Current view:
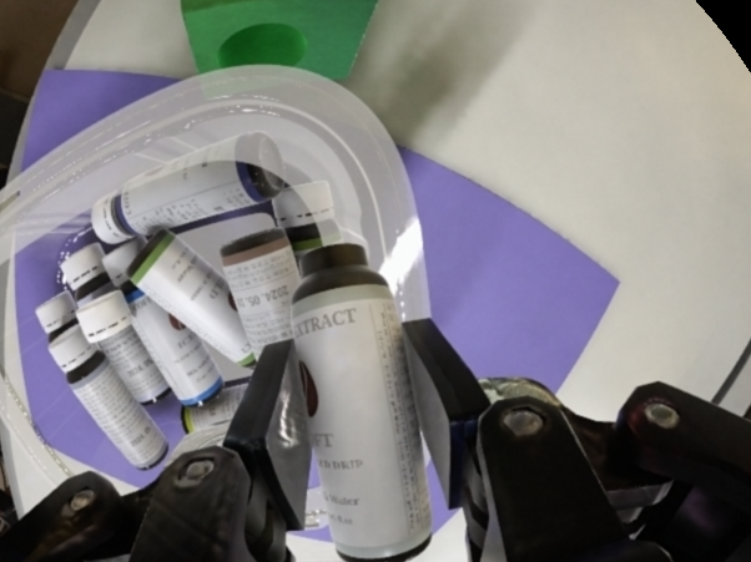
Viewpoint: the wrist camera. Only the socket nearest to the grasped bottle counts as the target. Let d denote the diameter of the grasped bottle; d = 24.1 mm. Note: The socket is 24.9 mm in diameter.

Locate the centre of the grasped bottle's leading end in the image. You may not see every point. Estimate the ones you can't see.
(332, 257)

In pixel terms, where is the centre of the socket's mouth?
(262, 53)

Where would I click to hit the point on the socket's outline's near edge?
(253, 25)

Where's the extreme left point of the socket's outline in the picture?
(218, 66)

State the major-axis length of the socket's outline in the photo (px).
92 px

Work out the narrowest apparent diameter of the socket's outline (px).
53 px

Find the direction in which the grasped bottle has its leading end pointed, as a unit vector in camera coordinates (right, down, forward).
[-0.18, -0.98, 0.12]

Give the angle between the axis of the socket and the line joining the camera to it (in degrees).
49.0 deg

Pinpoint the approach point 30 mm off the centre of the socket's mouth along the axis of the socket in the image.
(283, 139)

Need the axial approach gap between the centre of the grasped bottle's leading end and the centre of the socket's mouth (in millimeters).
61.7 mm

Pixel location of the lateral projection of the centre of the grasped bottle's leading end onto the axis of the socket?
(313, 260)

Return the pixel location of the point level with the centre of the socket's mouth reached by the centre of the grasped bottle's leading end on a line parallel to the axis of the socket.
(279, 54)

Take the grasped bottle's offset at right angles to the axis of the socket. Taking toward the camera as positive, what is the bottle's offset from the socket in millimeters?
-2.3 mm

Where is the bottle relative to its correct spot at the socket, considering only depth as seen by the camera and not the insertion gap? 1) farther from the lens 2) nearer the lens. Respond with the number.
1

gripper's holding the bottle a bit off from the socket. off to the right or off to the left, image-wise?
to the right

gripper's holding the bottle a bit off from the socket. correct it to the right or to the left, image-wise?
to the left

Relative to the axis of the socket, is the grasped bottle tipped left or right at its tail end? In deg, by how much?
left, 2.2 deg

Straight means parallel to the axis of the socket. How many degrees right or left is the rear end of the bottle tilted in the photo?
2.2° left.

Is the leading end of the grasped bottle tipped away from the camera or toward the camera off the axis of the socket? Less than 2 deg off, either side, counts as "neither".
away
